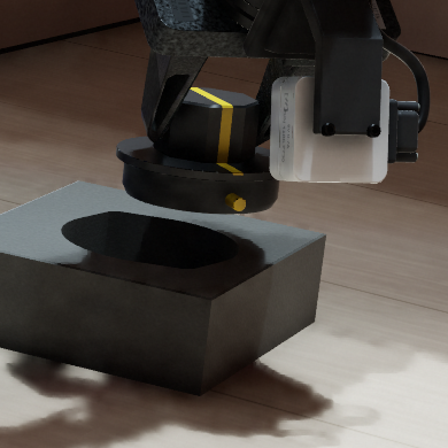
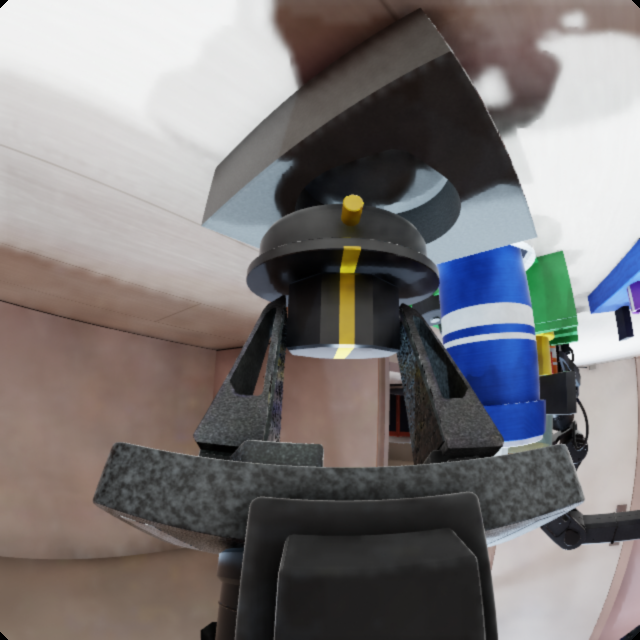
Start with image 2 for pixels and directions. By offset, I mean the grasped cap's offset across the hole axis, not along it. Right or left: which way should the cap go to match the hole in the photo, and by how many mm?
Right, 16.8 mm
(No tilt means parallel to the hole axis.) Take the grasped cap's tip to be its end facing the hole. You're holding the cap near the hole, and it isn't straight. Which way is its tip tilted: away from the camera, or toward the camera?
toward
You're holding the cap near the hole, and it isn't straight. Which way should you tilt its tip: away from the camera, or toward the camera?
away
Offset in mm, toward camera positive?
10.1 mm
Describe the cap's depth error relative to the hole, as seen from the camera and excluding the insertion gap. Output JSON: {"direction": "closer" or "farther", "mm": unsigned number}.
{"direction": "closer", "mm": 10.1}
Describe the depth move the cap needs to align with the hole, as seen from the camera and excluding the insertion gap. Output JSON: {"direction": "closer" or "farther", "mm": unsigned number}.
{"direction": "farther", "mm": 10.1}
